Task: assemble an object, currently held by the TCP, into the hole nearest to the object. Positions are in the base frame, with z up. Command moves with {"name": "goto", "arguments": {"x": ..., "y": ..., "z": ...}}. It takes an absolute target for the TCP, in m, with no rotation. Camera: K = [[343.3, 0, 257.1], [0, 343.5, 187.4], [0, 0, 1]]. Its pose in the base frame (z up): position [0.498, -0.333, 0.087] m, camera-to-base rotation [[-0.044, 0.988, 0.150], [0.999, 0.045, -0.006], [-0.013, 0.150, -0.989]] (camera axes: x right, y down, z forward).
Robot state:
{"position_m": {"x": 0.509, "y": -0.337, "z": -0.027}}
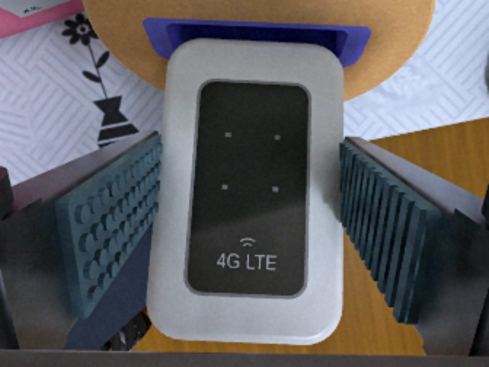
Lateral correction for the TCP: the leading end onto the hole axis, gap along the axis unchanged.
{"name": "goto", "arguments": {"x": 0.509, "y": -0.337, "z": -0.027}}
